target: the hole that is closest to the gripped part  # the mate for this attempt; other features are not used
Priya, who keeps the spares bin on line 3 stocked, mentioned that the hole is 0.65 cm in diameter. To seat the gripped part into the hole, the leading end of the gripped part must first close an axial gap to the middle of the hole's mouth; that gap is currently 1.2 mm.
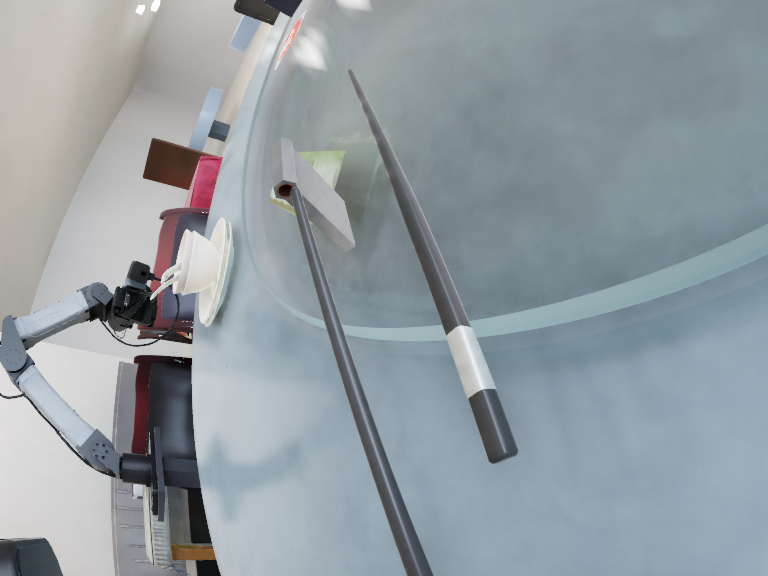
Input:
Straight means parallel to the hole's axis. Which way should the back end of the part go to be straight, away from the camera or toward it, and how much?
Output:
Toward the camera, 10 degrees.

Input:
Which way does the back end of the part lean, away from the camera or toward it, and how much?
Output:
Away from the camera, 10 degrees.

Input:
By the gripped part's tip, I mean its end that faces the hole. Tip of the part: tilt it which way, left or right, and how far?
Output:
7° to the right

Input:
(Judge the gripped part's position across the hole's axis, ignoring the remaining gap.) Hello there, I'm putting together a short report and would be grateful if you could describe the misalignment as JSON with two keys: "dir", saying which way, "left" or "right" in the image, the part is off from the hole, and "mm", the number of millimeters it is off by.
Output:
{"dir": "right", "mm": 3.8}

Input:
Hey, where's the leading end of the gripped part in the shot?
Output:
(294, 189)

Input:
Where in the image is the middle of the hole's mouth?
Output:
(285, 190)

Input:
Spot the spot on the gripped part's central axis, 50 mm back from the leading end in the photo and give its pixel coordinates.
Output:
(322, 286)

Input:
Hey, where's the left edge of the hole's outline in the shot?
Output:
(278, 191)

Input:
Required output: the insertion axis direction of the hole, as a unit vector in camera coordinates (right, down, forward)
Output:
[-0.23, -0.77, 0.60]

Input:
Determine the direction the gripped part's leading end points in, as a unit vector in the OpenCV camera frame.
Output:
[-0.32, -0.84, 0.44]

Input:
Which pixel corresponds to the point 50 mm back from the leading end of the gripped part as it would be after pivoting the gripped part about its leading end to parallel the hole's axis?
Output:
(304, 276)

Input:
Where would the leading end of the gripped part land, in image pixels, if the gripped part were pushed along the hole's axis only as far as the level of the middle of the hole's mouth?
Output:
(294, 187)

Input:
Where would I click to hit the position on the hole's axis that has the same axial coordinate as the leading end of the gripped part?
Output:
(286, 192)

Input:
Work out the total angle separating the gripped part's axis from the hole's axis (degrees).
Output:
12°
